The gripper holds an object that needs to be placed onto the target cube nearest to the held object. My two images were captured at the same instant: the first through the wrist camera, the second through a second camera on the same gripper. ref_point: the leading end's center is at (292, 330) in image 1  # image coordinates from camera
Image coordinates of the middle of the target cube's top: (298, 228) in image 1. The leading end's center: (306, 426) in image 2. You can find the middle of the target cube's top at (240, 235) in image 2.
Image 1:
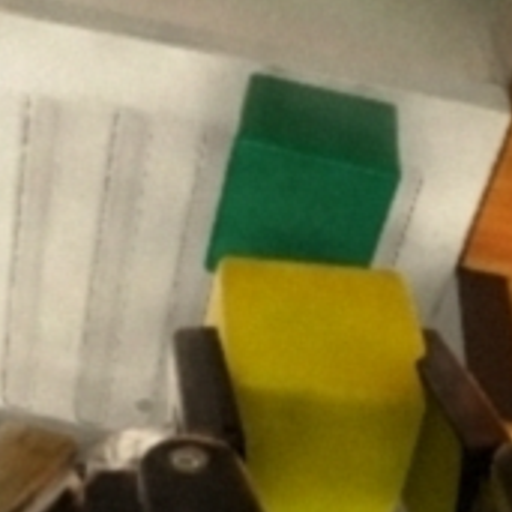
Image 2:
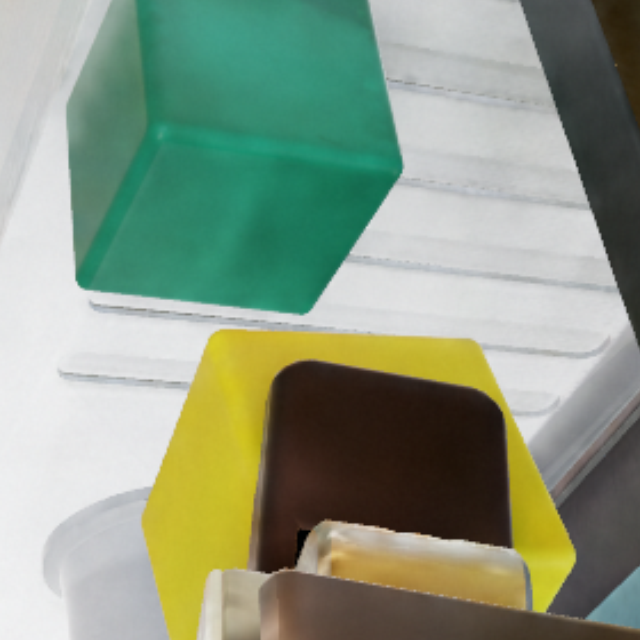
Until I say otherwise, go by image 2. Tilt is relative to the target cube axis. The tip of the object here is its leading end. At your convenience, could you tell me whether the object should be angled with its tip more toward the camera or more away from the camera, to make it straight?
Toward
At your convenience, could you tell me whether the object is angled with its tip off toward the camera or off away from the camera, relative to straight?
Away
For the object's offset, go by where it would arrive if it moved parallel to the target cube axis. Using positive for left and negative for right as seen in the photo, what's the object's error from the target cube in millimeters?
-3.7 mm
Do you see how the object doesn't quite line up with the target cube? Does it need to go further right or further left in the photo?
It needs to go further left.
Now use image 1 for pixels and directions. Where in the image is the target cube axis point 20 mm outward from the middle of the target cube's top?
(291, 292)
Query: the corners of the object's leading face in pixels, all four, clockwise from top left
(219, 250), (405, 267), (356, 402), (189, 388)
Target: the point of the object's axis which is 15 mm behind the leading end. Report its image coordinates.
(303, 396)
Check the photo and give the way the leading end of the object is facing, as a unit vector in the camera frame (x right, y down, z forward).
[0.00, -0.66, 0.75]
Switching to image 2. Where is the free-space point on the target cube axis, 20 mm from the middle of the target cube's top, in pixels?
(263, 385)
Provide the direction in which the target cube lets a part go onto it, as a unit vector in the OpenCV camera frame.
[-0.18, -0.79, 0.59]
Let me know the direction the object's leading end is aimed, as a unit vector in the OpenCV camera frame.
[-0.30, -0.67, 0.68]
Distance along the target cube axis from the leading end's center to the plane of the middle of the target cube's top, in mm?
25.5 mm
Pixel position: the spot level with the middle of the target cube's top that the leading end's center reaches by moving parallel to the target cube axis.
(273, 231)
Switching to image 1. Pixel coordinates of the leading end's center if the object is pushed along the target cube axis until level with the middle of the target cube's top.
(300, 246)
